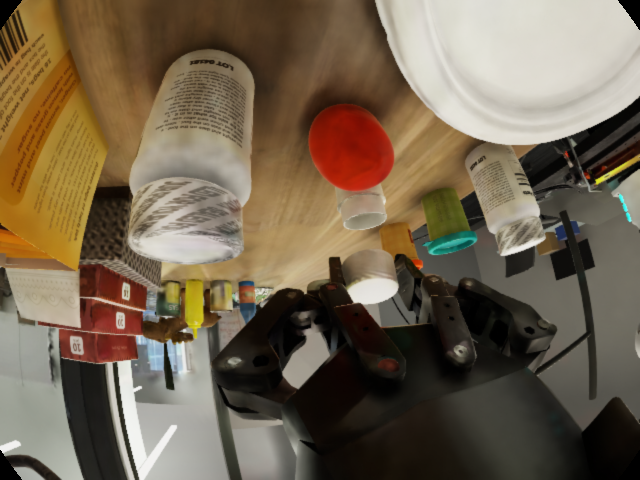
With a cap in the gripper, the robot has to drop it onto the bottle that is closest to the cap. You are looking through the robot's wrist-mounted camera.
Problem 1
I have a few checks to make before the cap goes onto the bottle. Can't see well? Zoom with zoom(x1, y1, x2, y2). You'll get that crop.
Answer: zoom(300, 200, 440, 340)
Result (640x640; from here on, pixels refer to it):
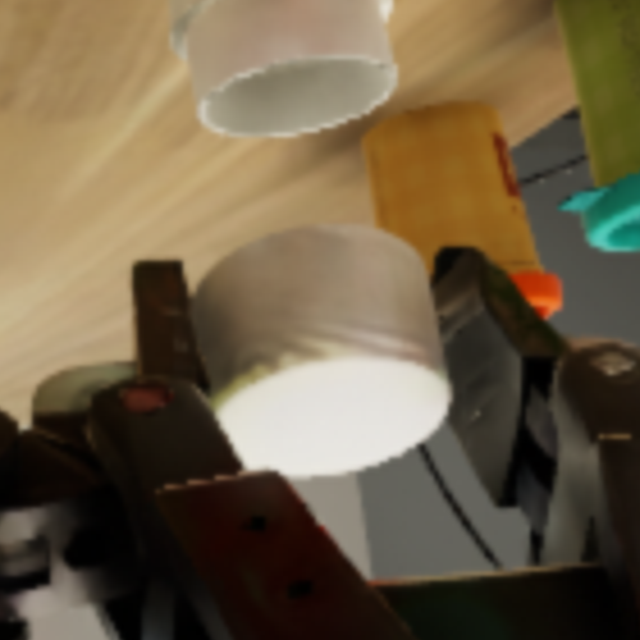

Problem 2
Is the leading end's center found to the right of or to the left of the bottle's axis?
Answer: left

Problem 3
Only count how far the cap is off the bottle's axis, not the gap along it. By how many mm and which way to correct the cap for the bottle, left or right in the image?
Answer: 3.2 mm right

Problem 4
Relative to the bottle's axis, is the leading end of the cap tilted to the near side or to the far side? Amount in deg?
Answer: far side, 21 deg

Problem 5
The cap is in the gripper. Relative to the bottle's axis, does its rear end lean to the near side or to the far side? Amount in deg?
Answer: near side, 21 deg

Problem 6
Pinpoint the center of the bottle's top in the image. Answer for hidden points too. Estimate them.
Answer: (297, 100)

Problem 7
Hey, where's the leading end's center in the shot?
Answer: (310, 297)

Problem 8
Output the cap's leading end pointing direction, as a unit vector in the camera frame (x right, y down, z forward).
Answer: [-0.03, -0.76, 0.64]

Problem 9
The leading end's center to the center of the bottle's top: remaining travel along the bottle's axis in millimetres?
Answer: 28.8 mm

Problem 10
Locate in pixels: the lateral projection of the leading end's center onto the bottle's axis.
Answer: (332, 293)

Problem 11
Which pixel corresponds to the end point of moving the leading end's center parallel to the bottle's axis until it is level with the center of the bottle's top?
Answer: (276, 104)

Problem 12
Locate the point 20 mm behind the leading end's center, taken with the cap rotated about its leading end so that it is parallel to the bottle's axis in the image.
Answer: (332, 441)
